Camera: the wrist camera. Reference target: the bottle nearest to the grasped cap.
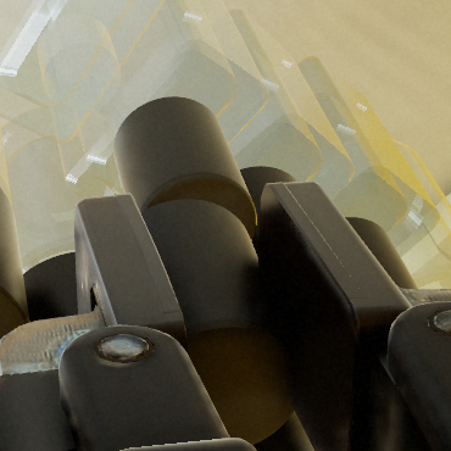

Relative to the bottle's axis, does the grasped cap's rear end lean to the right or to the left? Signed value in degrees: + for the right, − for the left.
0
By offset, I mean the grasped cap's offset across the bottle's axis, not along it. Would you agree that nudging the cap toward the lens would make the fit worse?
No
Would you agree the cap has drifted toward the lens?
No
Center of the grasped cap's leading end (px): (179, 261)
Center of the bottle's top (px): (82, 78)
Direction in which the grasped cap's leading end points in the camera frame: [-0.04, -0.54, 0.84]
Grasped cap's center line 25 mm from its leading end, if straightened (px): (216, 379)
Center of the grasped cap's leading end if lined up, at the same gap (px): (125, 243)
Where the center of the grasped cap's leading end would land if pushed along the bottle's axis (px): (126, 94)
